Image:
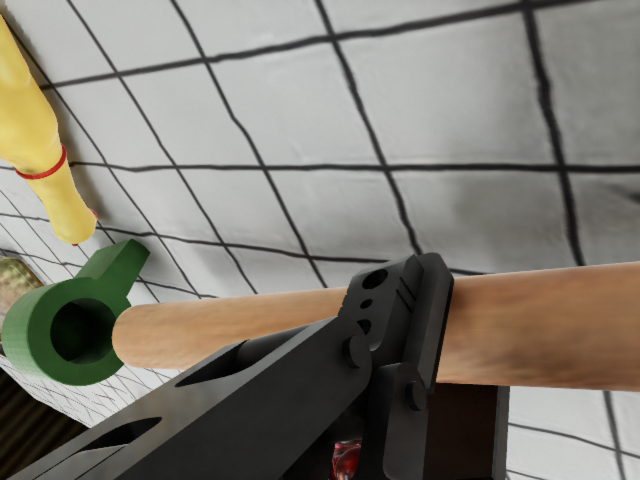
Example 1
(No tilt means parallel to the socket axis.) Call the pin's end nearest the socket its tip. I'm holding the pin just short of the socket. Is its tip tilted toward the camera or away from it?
Toward the camera.

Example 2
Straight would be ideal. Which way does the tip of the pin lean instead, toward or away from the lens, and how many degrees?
Toward the lens, 7°

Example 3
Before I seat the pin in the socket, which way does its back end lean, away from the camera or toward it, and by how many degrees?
Away from the camera, by 7 degrees.

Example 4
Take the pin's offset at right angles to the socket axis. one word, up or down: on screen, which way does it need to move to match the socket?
up

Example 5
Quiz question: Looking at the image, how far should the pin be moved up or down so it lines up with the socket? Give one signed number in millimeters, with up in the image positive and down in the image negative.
+3 mm

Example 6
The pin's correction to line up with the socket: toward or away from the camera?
Toward
